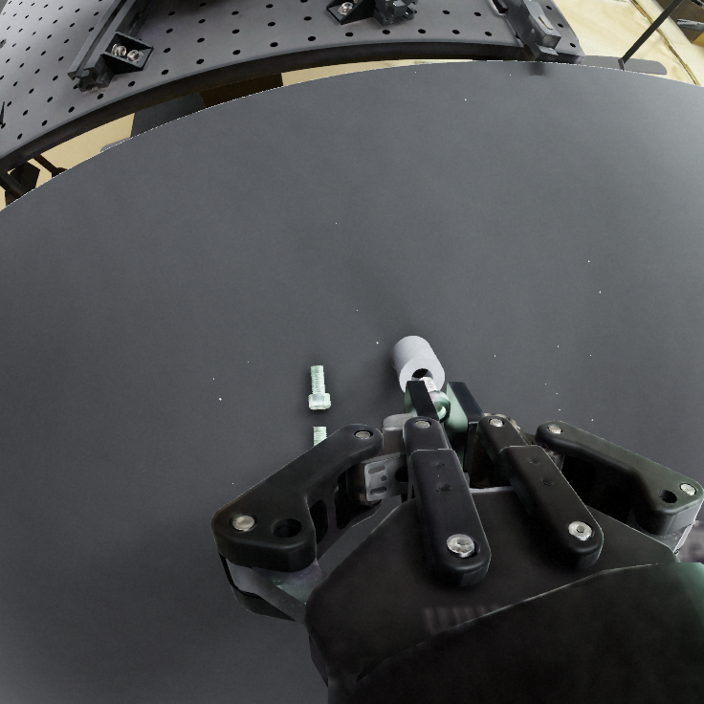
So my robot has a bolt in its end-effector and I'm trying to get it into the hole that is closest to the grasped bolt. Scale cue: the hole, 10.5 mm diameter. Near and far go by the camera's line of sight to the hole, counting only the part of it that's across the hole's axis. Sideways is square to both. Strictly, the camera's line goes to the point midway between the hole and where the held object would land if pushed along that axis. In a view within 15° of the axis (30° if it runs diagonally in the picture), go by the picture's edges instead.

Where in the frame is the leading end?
[425, 384]
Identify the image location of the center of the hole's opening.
[422, 378]
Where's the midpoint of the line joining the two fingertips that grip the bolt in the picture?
[432, 402]
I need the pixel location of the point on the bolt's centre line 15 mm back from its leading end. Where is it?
[433, 401]
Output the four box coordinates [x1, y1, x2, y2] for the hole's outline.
[411, 368, 433, 389]
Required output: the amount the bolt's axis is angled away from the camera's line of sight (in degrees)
31
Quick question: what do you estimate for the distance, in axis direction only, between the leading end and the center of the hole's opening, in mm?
12.9
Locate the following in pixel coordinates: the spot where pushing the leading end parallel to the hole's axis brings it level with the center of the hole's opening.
[420, 374]
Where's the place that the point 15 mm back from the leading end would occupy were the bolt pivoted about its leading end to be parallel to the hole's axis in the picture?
[430, 398]
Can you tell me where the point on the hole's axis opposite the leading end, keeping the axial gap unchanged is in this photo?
[426, 389]
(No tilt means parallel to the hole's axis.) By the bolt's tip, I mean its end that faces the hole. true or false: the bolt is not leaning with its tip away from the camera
true
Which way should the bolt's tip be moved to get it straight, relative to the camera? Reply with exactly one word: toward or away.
away
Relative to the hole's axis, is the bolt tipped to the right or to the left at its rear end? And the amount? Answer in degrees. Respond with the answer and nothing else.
1° right
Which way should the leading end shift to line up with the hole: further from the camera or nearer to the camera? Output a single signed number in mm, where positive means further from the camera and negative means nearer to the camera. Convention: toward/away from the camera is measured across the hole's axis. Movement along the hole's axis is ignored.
2.5
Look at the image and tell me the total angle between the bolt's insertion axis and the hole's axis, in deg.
6
